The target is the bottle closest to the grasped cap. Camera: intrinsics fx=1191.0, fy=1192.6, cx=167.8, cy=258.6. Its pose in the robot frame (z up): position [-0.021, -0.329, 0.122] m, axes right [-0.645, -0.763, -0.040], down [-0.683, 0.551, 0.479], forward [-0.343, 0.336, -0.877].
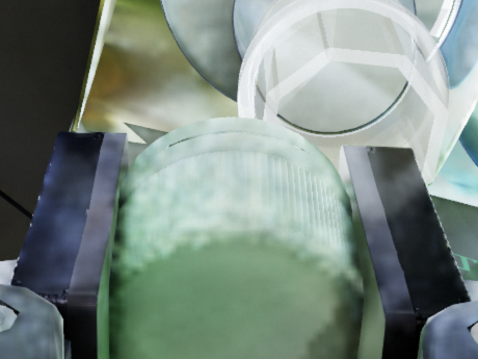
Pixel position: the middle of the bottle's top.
[351, 137]

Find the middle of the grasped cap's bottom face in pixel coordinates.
[231, 222]

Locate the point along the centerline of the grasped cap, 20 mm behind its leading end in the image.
[233, 339]

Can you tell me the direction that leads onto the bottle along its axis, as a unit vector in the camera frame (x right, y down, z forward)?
[0.04, -0.48, 0.88]

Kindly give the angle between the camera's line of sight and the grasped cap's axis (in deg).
32°

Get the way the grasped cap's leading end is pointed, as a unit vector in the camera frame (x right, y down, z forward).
[0.03, -0.56, 0.83]

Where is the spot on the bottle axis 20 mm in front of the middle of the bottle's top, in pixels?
[372, 222]

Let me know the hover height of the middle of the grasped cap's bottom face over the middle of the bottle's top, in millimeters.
6.9 mm

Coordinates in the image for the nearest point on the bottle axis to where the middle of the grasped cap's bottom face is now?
[357, 164]

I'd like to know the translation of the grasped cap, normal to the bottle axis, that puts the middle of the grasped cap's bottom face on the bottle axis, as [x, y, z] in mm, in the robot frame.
[-2.9, -14.2, 0.0]

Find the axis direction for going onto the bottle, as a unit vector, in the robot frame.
[0.00, 0.00, -1.00]

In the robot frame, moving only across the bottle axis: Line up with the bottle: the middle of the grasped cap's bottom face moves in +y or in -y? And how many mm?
-y, 14.2 mm

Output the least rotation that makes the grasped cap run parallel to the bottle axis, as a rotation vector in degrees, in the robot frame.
[3, 4, 0]

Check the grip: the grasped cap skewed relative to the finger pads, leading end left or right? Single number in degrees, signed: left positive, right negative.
0

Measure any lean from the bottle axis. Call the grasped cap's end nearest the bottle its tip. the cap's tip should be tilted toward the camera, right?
no

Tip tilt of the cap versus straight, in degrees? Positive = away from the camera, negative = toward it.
-5°

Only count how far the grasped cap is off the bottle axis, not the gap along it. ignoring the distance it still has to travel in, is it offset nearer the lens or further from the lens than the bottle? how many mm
further from the lens, 4.9 mm

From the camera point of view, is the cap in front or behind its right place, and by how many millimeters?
Behind, 4.9 mm
